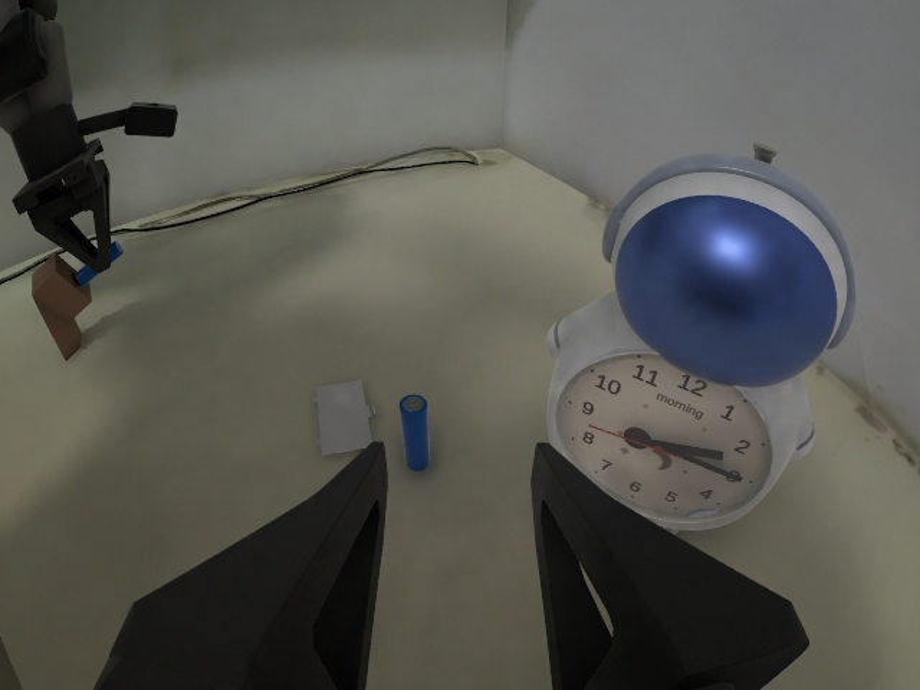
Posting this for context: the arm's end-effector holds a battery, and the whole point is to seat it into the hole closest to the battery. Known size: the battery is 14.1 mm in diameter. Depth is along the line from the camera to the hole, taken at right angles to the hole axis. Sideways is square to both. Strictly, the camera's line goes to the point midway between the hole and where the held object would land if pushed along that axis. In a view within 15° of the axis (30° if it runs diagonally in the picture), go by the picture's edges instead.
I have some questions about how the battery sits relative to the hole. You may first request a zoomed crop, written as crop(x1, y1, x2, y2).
crop(0, 150, 150, 300)
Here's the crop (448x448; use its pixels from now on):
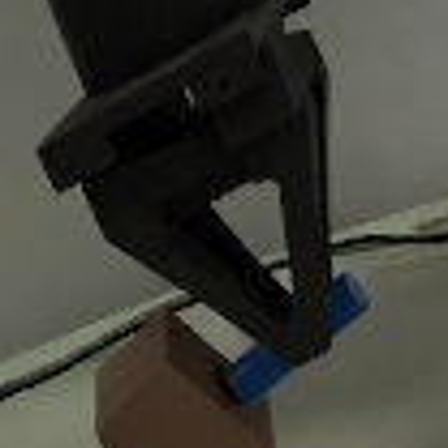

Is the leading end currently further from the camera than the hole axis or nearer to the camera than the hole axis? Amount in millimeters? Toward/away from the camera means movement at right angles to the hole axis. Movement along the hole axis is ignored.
Unclear from this view: probably between 8.0 mm nearer and 7.0 mm further. A closer look or another angle would help.

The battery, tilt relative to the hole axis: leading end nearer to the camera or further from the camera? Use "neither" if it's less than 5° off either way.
neither

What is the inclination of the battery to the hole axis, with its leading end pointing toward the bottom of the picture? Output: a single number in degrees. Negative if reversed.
-2
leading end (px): (238, 387)
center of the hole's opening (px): (228, 385)
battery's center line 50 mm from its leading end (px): (359, 288)
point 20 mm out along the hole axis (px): (273, 344)
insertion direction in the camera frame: [-0.79, 0.58, -0.19]
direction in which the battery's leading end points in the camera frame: [-0.80, 0.55, -0.22]
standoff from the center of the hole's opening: 3.6 mm
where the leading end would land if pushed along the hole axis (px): (230, 395)
